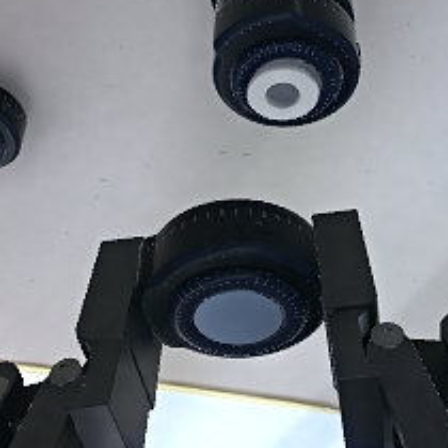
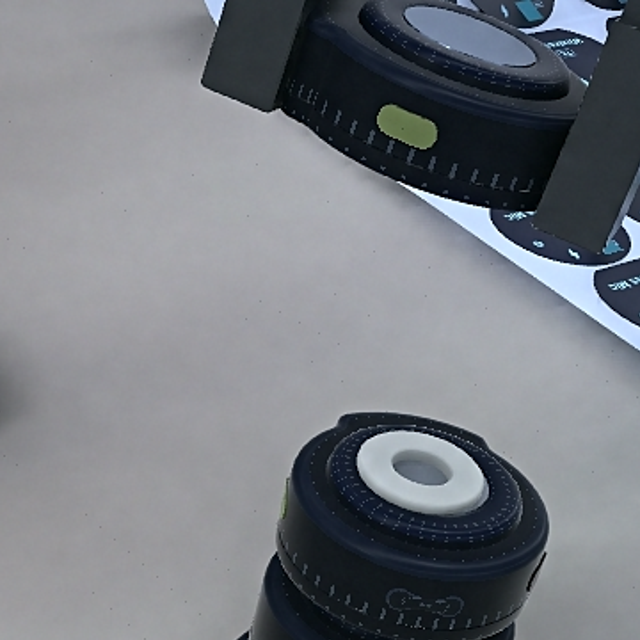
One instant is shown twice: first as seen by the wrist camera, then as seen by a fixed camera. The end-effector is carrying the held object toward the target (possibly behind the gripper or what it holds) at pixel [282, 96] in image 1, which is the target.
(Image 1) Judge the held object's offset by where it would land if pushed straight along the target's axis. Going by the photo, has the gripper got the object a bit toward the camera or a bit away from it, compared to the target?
A bit away from the camera, 2.2 mm.
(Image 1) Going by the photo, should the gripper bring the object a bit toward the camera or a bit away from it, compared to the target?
A bit toward the camera, 2.2 mm.
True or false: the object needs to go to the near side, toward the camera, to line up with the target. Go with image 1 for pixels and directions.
True
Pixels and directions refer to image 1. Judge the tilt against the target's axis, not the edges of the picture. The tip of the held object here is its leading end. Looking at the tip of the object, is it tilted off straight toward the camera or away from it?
Away
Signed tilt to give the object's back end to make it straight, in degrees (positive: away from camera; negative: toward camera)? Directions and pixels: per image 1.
+8°
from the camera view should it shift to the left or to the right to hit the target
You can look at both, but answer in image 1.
to the right
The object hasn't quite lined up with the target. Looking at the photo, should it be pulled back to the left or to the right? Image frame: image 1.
It should be pulled back to the right.
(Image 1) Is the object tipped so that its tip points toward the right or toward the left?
Its tip points toward the left.
